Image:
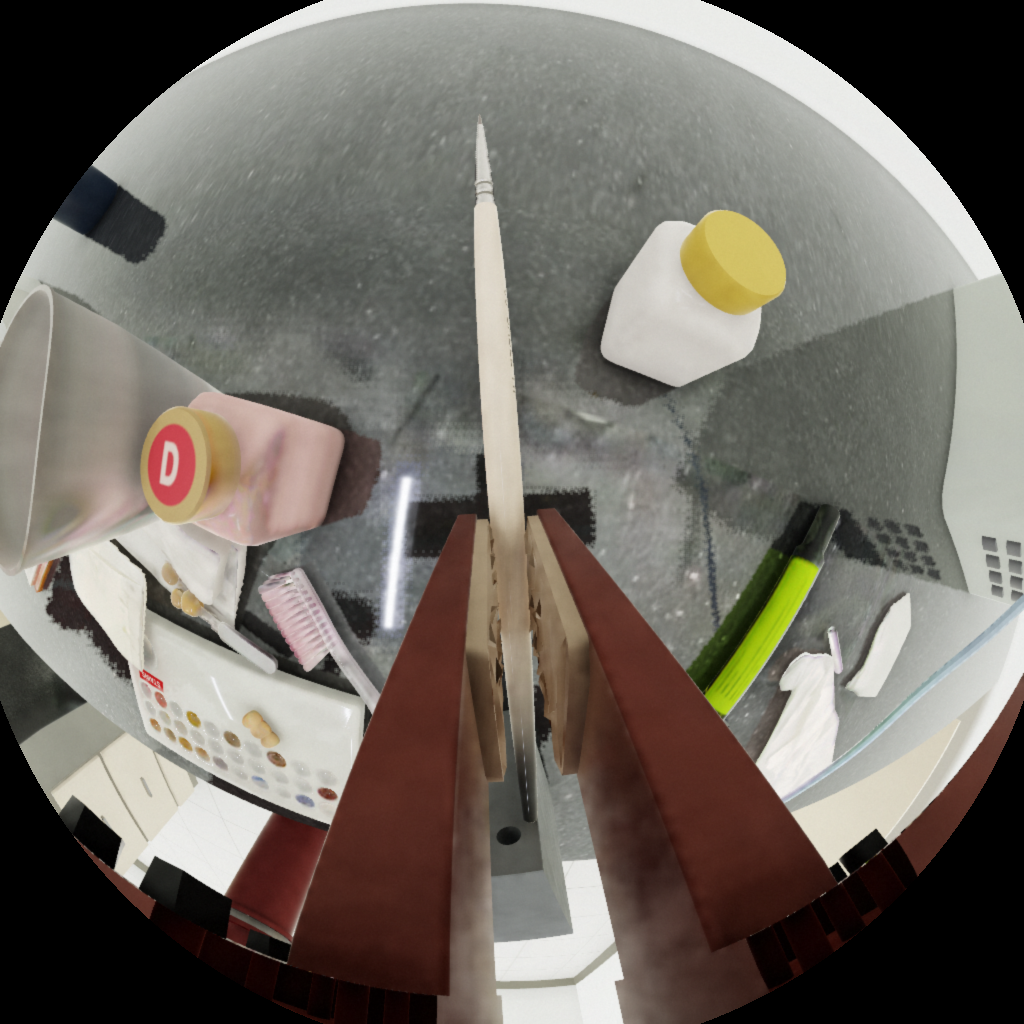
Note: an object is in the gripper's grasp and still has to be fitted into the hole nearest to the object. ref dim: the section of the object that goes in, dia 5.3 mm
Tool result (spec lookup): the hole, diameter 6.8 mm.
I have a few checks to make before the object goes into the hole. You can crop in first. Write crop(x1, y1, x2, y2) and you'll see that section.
crop(450, 750, 600, 900)
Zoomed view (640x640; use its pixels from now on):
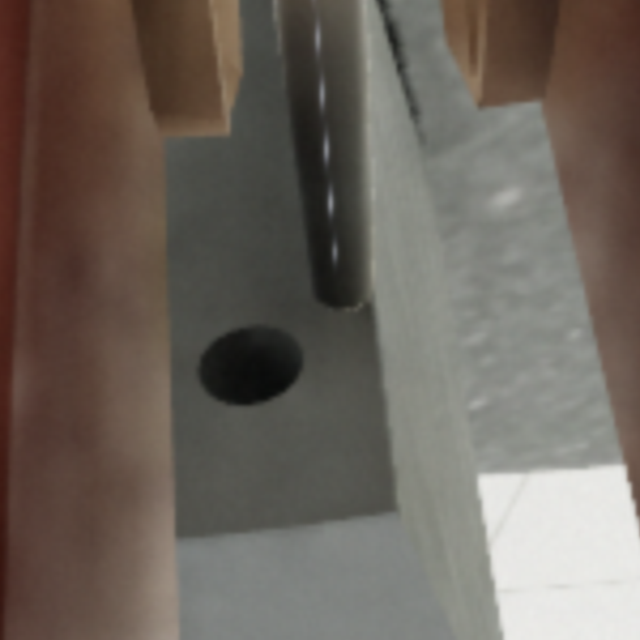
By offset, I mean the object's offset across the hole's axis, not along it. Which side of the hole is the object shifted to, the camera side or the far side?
The far side, 1.1 mm.
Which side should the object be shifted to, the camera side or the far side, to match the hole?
The camera side, 1.1 mm.
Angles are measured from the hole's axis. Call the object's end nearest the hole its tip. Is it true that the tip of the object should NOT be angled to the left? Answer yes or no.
yes
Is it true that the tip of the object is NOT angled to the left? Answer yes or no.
no
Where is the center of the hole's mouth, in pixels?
[250, 365]
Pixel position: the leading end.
[344, 298]
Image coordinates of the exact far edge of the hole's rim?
[236, 329]
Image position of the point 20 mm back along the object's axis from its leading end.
[328, 103]
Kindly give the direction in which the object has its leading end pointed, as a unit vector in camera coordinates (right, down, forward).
[0.07, 0.99, 0.10]
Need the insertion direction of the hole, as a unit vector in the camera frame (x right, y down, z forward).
[0.23, 0.97, 0.10]
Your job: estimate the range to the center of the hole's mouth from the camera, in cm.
11.5 cm
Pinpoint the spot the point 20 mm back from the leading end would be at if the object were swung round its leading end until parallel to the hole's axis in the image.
[271, 108]
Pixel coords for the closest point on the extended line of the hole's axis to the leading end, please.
[241, 346]
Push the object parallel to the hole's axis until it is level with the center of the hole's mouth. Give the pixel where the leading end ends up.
[351, 317]
